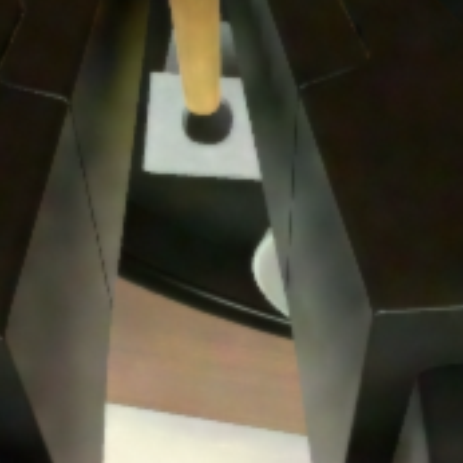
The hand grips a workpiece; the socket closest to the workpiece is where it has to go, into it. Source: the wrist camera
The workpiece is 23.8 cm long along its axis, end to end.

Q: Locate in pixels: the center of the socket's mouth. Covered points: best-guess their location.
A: (207, 119)

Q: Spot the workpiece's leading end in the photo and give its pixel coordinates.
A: (202, 98)

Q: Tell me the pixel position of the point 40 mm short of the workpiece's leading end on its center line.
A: (197, 32)

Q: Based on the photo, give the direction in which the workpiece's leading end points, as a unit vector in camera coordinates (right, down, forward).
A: [-0.03, 0.36, 0.93]

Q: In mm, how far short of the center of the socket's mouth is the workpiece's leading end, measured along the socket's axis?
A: Hard to tell from nearly end-on: about 19 to 48 mm. A look from the side would help.

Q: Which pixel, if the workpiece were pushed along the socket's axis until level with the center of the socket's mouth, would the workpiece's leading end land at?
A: (205, 106)

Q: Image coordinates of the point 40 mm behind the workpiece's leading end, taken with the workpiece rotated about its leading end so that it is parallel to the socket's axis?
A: (195, 81)

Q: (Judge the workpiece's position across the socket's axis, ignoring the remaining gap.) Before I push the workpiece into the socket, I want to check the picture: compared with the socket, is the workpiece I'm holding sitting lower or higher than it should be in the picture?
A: higher

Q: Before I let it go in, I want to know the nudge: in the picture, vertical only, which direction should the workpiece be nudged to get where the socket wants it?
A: Down

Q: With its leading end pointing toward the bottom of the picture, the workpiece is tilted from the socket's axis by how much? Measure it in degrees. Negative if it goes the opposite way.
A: 12

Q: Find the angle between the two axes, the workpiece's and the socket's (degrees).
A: 12°
